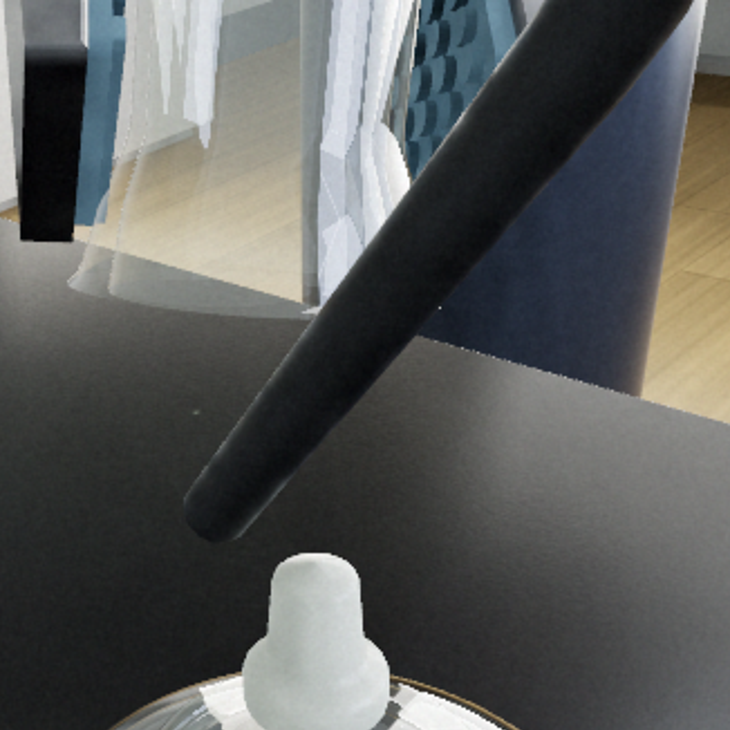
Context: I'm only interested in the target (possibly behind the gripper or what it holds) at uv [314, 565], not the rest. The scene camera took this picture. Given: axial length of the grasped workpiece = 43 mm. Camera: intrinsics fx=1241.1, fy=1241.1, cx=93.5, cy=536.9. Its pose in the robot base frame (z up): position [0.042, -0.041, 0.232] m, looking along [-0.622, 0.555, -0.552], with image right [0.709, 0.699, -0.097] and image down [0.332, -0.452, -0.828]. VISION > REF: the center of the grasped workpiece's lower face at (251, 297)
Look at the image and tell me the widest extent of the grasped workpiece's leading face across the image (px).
375

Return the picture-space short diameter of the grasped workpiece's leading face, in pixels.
46

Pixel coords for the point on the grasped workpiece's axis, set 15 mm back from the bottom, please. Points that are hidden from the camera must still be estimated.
(265, 129)

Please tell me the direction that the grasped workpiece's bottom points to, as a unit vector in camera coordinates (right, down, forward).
[-0.05, 0.95, 0.31]

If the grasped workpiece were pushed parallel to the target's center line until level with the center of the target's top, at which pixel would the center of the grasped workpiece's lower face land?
(260, 617)

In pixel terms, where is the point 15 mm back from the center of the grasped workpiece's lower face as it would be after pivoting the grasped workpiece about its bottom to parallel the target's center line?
(246, 136)

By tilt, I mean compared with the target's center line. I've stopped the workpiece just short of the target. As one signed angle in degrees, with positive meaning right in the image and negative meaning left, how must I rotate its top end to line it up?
-6°

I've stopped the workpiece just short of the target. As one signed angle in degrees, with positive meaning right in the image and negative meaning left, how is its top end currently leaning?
6°

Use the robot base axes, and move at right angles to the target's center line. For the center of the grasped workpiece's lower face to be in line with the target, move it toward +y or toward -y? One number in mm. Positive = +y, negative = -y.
11.4

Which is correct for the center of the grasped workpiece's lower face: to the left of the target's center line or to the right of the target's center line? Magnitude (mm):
6.2 mm left

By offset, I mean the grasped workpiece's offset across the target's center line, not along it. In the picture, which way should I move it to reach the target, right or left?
right

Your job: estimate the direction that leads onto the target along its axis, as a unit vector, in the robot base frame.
[0.00, 0.00, -1.00]

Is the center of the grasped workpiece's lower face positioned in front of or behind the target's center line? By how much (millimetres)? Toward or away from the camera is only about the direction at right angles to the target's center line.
9.7 mm in front

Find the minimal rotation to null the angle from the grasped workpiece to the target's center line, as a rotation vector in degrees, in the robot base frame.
[17, 5, 0]

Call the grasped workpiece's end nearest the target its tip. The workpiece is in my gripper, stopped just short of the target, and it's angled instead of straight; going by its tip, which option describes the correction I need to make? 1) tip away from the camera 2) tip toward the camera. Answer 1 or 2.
1

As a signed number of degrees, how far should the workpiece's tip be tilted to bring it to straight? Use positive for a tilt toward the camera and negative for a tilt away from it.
-16°
